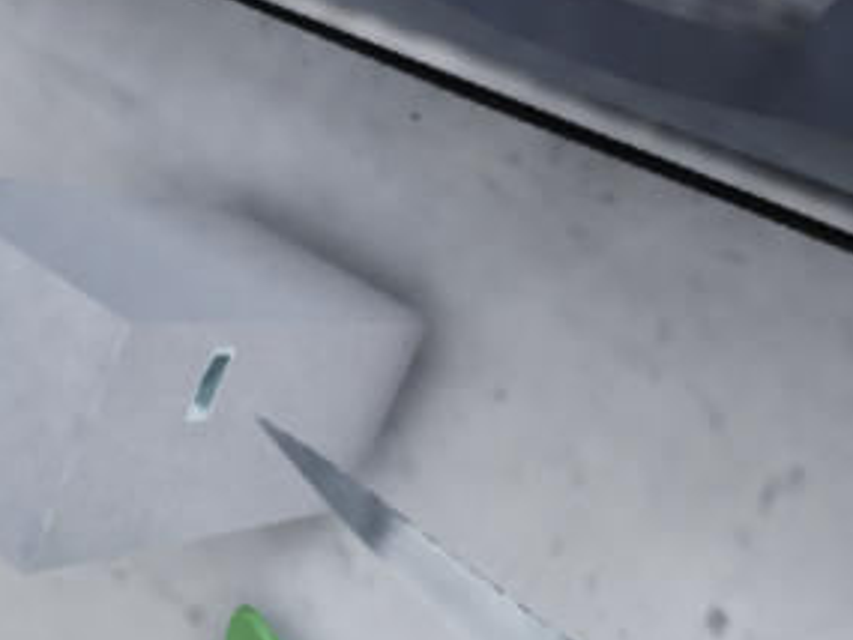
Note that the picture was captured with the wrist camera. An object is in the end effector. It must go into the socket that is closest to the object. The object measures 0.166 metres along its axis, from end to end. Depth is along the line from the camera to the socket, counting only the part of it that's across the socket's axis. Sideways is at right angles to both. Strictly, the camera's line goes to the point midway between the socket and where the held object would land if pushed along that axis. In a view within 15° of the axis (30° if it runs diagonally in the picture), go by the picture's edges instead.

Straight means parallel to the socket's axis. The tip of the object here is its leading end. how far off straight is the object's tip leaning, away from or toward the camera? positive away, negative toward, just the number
+20°

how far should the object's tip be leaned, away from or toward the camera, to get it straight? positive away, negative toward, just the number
-20°
